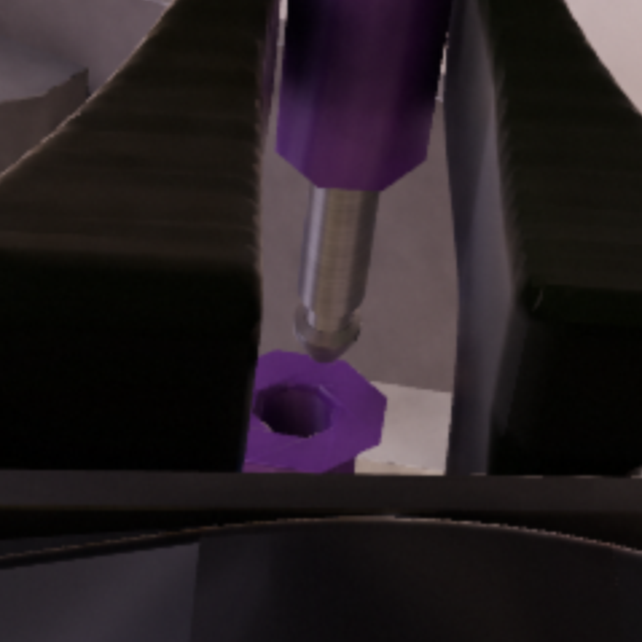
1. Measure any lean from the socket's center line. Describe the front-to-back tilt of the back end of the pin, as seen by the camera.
Leaning toward the camera
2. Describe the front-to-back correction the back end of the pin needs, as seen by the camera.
Leaning away from the camera
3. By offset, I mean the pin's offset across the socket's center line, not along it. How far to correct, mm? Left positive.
2.5 mm
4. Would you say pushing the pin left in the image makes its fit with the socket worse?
No
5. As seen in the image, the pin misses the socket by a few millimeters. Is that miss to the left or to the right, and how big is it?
To the right, 2.5 mm
